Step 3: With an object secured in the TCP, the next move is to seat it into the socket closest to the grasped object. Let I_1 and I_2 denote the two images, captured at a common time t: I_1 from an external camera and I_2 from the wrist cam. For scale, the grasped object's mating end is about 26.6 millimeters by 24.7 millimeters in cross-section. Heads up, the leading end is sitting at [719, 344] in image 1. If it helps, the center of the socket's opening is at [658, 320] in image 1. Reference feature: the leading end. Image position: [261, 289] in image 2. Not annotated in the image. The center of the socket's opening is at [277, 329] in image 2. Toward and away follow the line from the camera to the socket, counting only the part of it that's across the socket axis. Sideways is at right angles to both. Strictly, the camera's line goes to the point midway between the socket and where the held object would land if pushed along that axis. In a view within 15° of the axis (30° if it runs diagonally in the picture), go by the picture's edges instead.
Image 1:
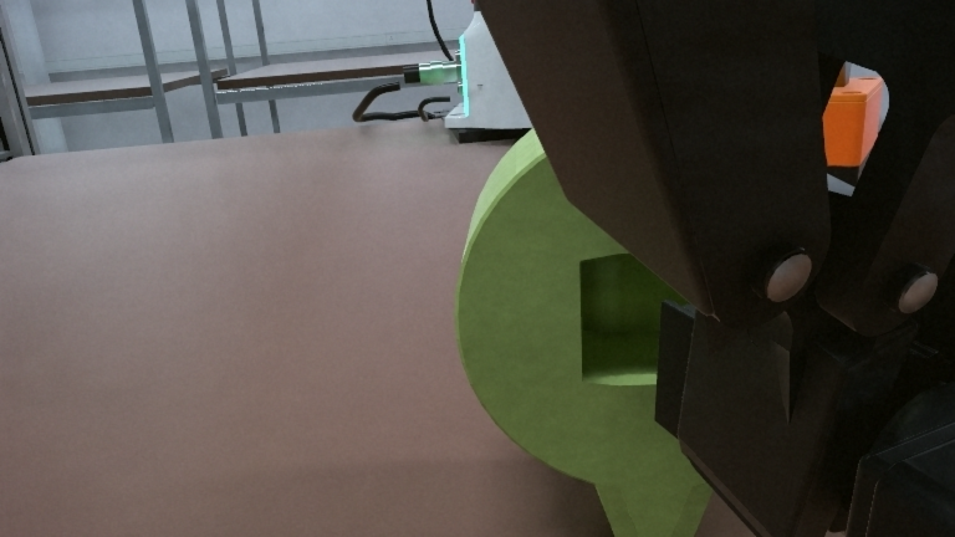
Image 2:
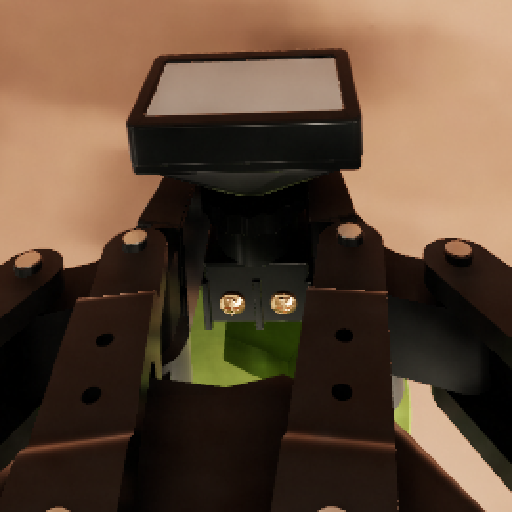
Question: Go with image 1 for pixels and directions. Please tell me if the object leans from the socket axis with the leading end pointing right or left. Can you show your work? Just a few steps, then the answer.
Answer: Leading end at [719, 344]
30 mm back along its center line: [869, 434]
If it were straight, that would be at [777, 438]
The difference has a component of 86.6 px right
At about 7.63 px/mm, that's 86.6 / 7.63 = 11.3 mm
Its tail end leans asin(11.3 / 30) = 22° that way, so its leading end points left
So: Left
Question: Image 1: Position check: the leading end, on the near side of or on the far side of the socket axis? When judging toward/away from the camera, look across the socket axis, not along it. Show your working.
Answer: Image 1: leading end at [719, 344], socket at [658, 320]
Image 2: leading end at [261, 289], socket at [277, 329]
Let g be the gap along the axis, d the offset away from image 1's camera, and s the offset to the right in image 1
s ≈ 7.4 mm
In image 1 it looks 8.0 mm out along the axis: 0.43 g + 0.9 d - 0.06 s = 8.0
In image 2 it looks 4.3 mm out along the axis: 0.69 g + 0.43 d - 0.58 s = 4.3
Solving: g = 9.4 mm, d = 4.9 mm
So: Far side
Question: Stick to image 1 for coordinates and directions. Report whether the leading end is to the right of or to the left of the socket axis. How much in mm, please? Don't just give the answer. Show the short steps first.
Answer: Leading end at [719, 344], socket at [658, 320]
Gap along the axis ≈ 9.5 mm
Pushed straight in, it lands at [705, 323]
Its miss has a component of 40.5 px right
Scale that way ≈ 5.47 px/mm
Offset = 40.5 / 5.47 = 7.4 mm
So: 7.4 mm right
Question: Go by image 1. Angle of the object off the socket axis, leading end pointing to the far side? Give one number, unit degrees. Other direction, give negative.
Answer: -16
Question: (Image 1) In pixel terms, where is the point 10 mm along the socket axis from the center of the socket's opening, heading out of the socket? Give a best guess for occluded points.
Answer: [668, 342]
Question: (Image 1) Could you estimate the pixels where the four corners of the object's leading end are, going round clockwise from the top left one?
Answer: [660, 300], [784, 269], [770, 382], [653, 420]
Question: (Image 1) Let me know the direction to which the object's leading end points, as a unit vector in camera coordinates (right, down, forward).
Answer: [-0.41, -0.32, 0.85]
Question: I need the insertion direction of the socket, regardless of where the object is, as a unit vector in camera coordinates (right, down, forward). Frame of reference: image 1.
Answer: [0.05, -0.32, 0.94]
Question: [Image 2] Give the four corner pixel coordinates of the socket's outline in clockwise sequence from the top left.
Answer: [231, 265], [324, 300], [331, 404], [222, 363]
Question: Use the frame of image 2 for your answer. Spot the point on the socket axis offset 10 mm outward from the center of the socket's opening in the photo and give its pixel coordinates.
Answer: [293, 303]
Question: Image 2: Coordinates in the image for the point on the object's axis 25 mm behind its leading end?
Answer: [255, 205]
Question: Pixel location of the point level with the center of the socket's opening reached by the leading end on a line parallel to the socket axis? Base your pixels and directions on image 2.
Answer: [247, 314]
